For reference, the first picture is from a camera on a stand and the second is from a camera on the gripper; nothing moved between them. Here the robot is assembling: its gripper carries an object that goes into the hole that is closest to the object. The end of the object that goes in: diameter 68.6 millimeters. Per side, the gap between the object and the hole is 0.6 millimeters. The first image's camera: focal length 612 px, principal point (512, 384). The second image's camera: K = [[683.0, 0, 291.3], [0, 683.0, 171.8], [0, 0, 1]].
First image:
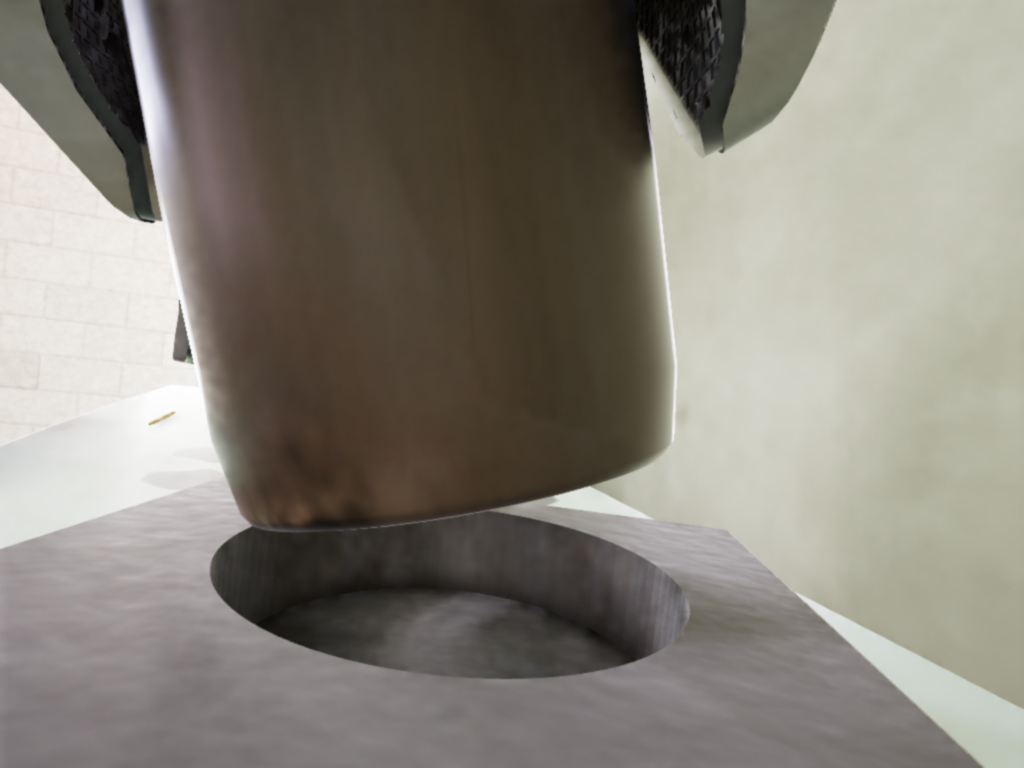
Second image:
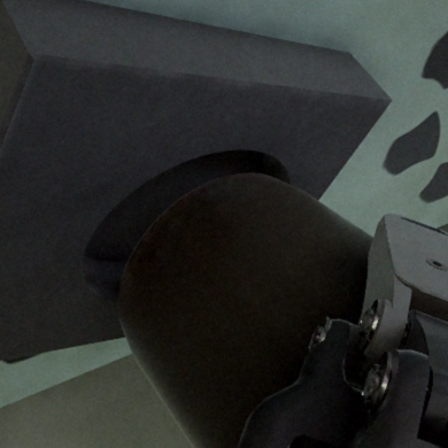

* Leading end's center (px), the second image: (212, 263)
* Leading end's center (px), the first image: (465, 477)
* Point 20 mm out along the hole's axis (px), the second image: (222, 282)
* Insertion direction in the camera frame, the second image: [-0.50, -0.70, 0.51]
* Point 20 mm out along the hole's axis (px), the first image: (473, 434)
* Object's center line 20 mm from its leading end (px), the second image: (252, 303)
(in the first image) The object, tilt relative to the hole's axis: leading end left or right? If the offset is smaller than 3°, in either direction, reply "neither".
Right
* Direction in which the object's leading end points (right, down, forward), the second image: [-0.63, -0.47, 0.62]
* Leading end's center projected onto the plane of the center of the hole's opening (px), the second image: (193, 231)
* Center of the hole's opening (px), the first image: (458, 561)
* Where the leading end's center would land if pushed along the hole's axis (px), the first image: (455, 560)
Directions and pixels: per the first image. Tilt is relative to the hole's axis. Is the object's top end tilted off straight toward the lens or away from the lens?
Away from the lens, 3 degrees.
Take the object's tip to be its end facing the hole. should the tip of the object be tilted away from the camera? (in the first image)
yes
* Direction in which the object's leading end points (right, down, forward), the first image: [0.16, 0.99, 0.00]
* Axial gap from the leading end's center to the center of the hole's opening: 13.1 mm
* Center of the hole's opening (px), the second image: (193, 232)
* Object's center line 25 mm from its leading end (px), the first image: (439, 318)
